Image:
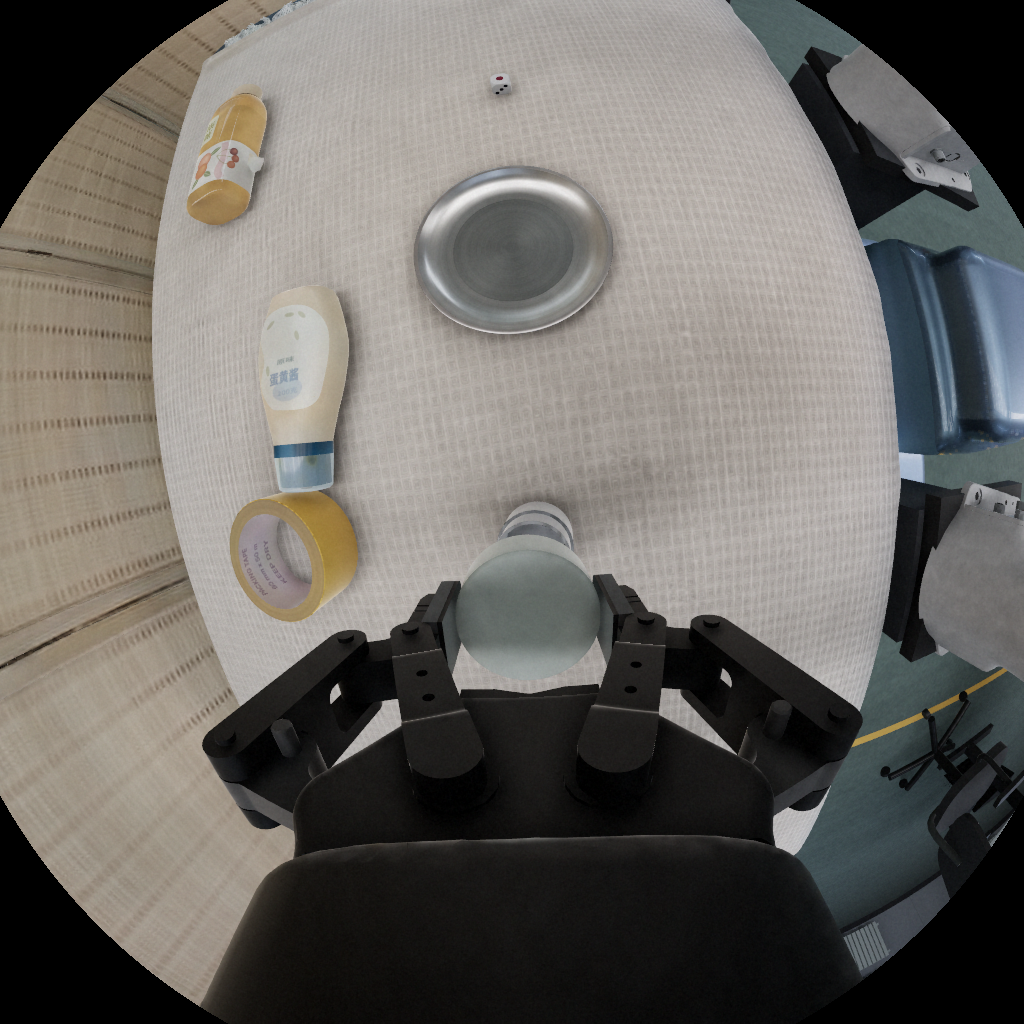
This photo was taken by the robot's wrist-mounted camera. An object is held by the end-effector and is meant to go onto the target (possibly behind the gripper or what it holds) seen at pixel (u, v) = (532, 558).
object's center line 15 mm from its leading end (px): (527, 612)
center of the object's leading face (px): (527, 596)
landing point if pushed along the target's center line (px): (538, 544)
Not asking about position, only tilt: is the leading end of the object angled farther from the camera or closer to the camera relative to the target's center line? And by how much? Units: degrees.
2 deg farther
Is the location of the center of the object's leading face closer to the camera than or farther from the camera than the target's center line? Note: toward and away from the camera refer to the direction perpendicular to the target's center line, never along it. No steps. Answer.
closer
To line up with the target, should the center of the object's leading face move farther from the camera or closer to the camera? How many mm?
8.9 mm farther
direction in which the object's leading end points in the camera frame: [0.03, -0.19, 0.98]
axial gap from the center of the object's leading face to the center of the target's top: 74.4 mm
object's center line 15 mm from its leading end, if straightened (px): (523, 613)
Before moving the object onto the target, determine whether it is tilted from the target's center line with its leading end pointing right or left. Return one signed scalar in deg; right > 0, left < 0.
-5
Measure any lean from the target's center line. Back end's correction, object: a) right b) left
b
